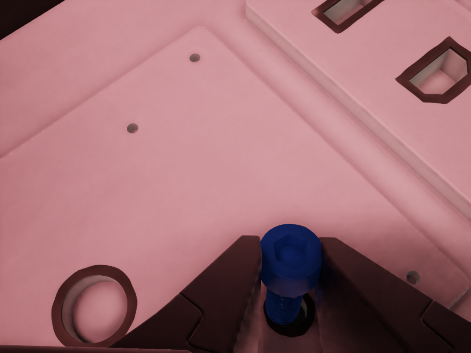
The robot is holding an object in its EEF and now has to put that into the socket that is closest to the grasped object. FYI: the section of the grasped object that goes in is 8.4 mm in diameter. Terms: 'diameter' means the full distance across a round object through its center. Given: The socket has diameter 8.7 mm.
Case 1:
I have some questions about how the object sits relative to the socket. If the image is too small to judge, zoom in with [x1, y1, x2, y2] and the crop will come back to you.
[230, 220, 350, 340]
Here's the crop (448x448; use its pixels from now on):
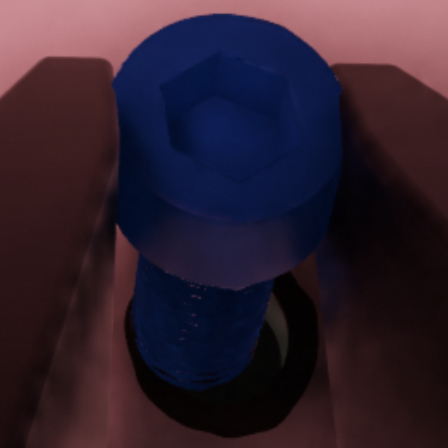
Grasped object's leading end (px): (193, 328)
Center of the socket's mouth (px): (221, 334)
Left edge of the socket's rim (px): (153, 335)
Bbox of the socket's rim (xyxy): [155, 268, 289, 403]
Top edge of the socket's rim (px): (218, 267)
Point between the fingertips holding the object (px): (187, 147)
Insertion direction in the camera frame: [0.07, 0.41, 0.91]
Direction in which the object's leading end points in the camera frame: [0.00, 0.61, 0.79]
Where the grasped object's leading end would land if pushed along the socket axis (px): (193, 334)
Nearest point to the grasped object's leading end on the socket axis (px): (222, 328)
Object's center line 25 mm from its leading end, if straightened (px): (199, 243)
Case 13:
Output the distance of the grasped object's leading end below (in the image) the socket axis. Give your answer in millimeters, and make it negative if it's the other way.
0.0
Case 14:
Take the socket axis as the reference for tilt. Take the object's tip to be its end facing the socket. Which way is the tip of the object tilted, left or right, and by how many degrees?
Left, 4 degrees
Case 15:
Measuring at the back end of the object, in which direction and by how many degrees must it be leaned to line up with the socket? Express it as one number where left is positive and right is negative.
+4°
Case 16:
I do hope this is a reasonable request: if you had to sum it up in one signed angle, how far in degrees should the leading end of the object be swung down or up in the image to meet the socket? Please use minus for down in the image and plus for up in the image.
+13°
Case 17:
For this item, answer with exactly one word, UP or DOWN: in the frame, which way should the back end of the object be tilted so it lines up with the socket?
DOWN
